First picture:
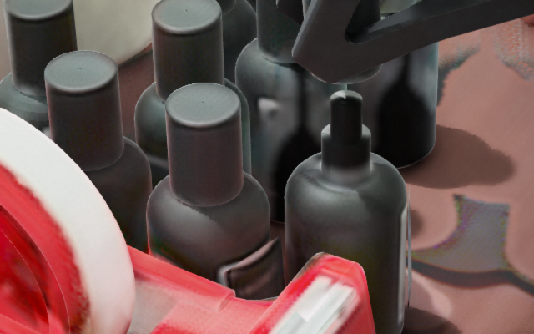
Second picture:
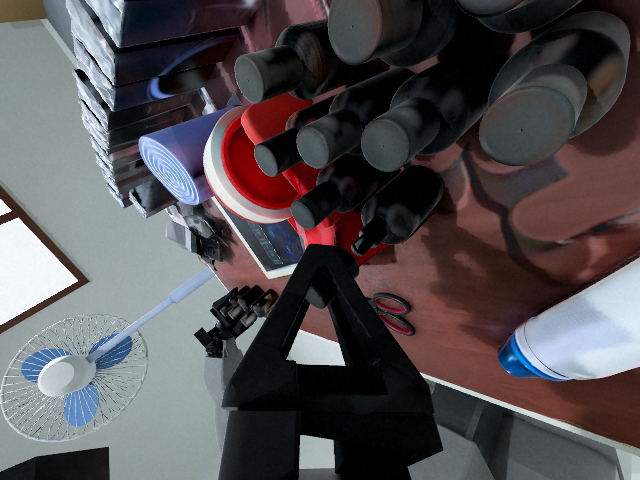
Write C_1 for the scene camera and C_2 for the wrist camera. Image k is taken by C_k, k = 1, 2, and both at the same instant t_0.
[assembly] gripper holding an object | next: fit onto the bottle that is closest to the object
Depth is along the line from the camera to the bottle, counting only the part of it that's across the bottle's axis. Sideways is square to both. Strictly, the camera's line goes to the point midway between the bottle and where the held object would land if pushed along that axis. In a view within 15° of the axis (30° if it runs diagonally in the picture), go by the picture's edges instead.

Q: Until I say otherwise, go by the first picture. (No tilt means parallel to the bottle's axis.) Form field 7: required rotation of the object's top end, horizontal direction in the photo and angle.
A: Right, 3°
